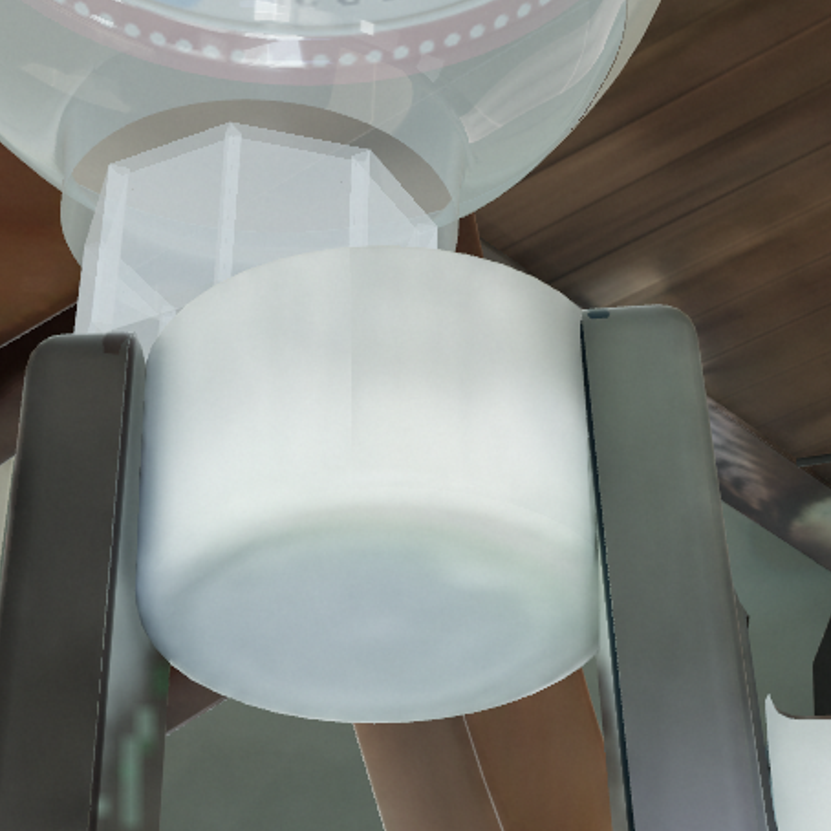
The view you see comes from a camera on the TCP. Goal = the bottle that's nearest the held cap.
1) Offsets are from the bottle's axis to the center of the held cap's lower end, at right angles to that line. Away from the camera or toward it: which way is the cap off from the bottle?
toward
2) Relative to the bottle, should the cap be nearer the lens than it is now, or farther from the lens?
Farther
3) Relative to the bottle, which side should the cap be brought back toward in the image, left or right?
Left
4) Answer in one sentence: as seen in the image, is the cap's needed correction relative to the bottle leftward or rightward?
Its needed correction is leftward.
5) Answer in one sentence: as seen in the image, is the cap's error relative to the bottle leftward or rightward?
Its error is rightward.
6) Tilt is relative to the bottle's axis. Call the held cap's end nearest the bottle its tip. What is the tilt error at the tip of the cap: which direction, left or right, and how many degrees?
Left, 2°
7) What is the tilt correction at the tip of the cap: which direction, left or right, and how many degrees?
Right, 2°
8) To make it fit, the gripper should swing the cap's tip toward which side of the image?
Right
